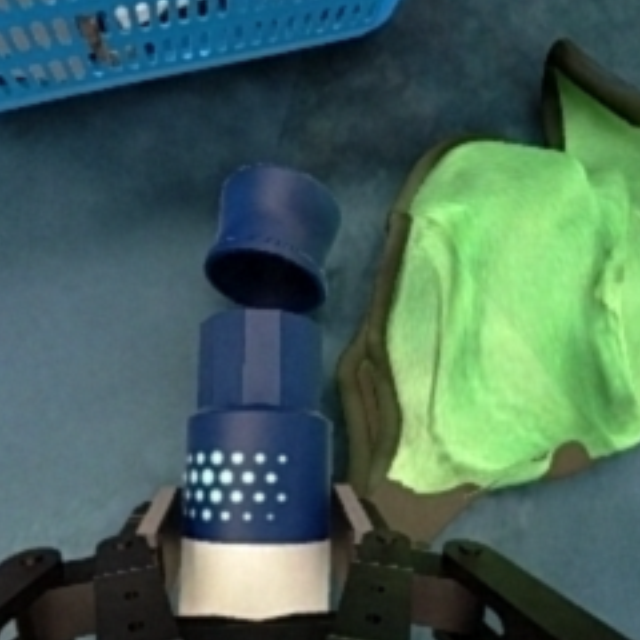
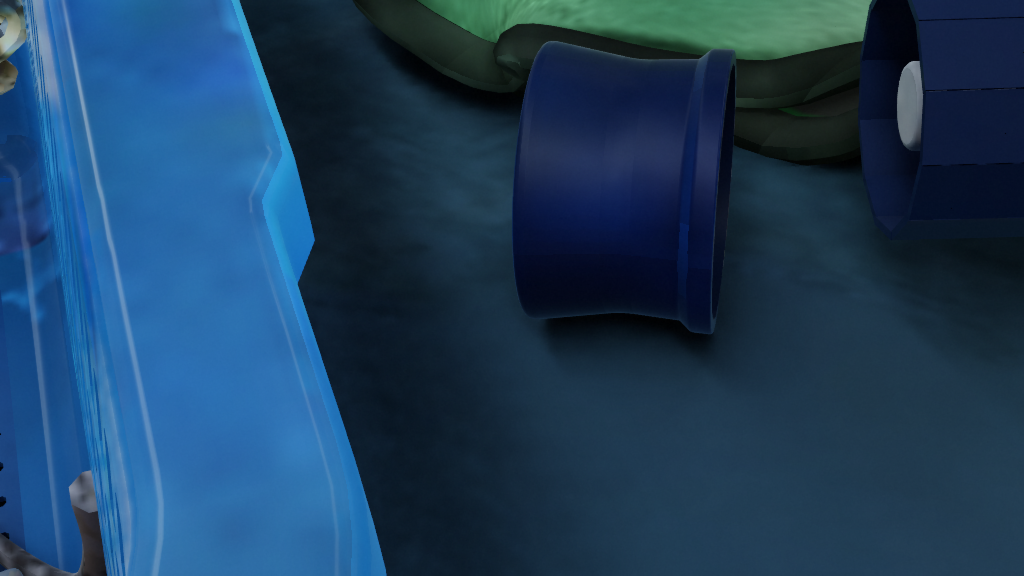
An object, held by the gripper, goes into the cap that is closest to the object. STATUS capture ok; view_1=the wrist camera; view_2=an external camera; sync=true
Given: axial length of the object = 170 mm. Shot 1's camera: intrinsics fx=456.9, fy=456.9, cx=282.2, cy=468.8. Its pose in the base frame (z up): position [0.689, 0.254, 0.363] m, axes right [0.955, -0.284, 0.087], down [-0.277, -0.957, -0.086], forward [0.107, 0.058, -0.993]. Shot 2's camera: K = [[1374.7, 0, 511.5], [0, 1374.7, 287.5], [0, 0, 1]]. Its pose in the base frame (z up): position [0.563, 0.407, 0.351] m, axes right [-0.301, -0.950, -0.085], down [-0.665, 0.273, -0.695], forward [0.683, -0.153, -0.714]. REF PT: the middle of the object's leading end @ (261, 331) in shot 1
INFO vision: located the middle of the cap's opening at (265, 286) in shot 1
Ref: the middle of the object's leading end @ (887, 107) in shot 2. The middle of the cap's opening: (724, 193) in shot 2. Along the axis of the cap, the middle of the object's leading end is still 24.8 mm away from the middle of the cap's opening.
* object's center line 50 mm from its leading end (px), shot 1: (257, 478)
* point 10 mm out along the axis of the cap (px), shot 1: (259, 310)
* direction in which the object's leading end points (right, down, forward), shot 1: [0.02, -1.00, 0.04]
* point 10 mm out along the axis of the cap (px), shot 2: (784, 197)
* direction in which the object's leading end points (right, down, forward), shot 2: [-1.00, 0.02, 0.02]
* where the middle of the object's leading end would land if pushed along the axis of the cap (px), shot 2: (728, 98)
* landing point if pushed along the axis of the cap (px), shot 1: (276, 264)

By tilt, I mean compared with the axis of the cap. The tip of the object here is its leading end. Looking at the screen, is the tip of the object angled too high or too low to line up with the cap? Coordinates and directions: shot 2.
Too low

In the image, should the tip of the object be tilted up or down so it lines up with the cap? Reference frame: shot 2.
up

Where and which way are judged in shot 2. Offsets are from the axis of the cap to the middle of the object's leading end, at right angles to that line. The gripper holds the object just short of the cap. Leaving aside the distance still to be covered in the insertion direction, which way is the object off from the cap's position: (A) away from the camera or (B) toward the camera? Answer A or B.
B

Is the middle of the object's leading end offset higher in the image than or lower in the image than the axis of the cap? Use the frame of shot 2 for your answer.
higher

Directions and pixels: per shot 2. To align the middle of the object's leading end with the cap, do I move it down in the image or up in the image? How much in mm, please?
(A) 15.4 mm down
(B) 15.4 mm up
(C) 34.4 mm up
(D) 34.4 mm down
A

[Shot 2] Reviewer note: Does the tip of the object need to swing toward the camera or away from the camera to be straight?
The tip needs to swing 10° away from the camera.

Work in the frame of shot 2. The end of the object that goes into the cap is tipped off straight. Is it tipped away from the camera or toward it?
toward
